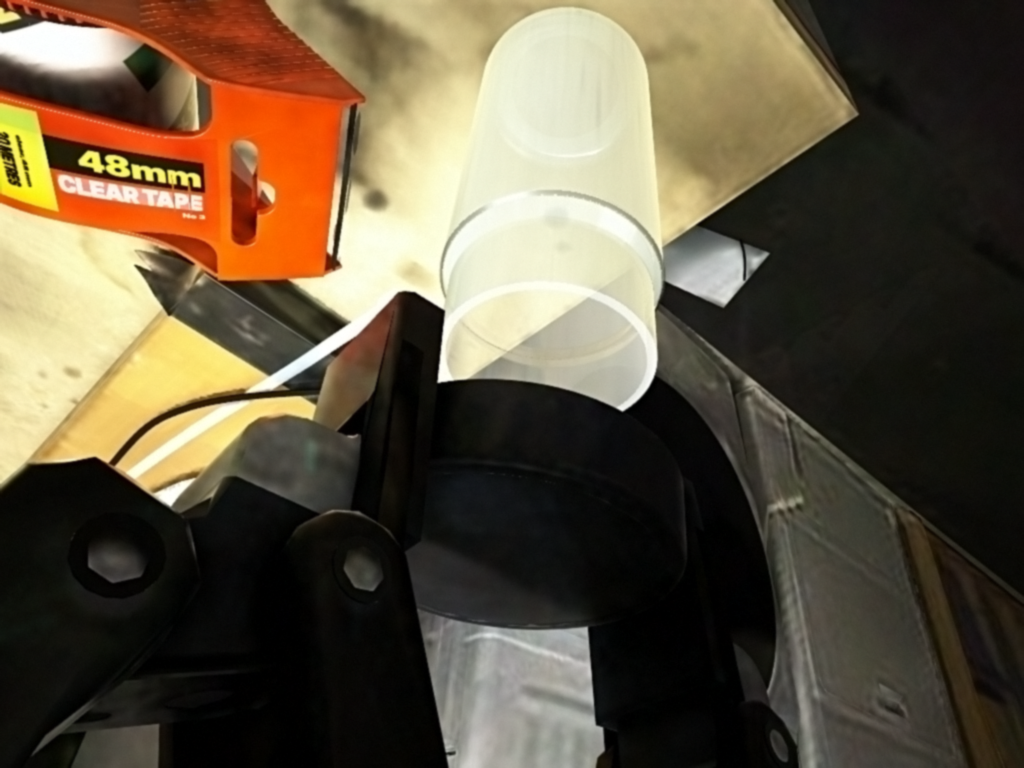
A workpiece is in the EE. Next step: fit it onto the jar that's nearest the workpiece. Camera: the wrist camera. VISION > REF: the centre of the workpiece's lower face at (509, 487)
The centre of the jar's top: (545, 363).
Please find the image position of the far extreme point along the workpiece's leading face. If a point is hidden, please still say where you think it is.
(505, 562)
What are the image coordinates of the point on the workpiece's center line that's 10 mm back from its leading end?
(502, 548)
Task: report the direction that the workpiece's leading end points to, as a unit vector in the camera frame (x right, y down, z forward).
[0.10, -0.76, 0.64]
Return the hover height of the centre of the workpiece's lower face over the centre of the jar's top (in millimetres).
30.9 mm
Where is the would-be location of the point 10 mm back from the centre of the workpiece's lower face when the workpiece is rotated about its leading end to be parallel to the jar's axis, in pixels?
(503, 548)
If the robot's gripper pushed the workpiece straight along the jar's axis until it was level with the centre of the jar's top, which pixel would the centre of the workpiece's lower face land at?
(524, 338)
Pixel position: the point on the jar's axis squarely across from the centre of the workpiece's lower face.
(534, 510)
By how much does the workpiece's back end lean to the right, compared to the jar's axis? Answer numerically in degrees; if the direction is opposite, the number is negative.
-1
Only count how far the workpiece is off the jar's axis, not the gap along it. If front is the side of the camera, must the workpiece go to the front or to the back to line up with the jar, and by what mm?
To the back, 6.3 mm.
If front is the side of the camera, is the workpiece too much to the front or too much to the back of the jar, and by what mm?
Too much to the front, 6.3 mm.
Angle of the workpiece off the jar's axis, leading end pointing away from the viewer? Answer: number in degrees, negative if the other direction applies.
0
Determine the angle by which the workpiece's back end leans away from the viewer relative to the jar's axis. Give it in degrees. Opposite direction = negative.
0
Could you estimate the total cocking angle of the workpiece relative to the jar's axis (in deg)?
1°
